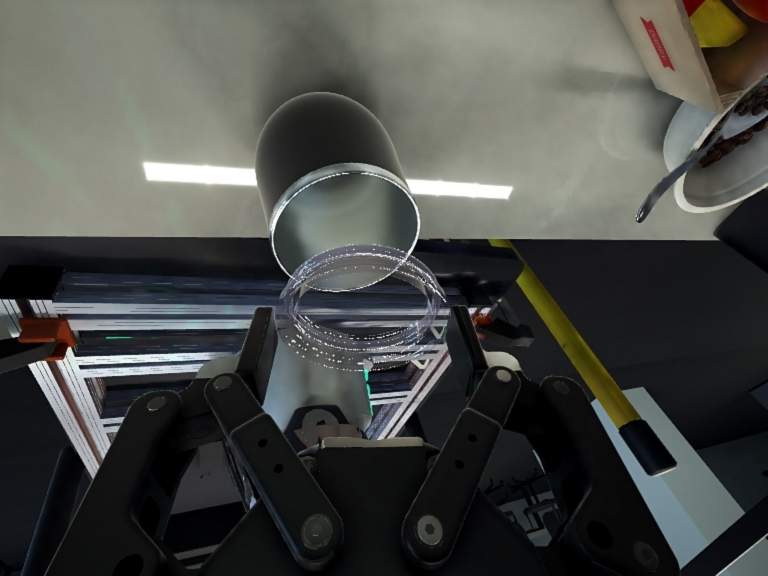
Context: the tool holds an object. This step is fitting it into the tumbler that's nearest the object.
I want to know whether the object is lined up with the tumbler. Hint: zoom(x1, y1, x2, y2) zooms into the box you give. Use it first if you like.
zoom(190, 100, 510, 420)
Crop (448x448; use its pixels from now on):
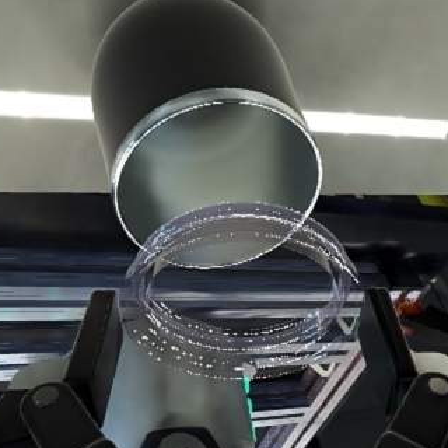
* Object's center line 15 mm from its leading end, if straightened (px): [253, 311]
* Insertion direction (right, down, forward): [-0.26, -0.71, 0.65]
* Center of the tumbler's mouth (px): [222, 195]

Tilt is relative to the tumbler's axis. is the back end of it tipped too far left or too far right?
left
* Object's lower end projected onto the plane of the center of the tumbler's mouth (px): [223, 213]

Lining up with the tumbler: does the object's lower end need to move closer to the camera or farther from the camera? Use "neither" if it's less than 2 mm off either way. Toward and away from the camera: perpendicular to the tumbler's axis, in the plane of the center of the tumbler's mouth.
Closer

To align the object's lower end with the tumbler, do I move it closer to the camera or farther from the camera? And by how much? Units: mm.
Closer, 8.8 mm
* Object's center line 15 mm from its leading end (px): [243, 313]
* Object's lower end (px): [242, 277]
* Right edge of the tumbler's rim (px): [318, 167]
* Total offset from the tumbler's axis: 8.9 mm
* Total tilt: 12°
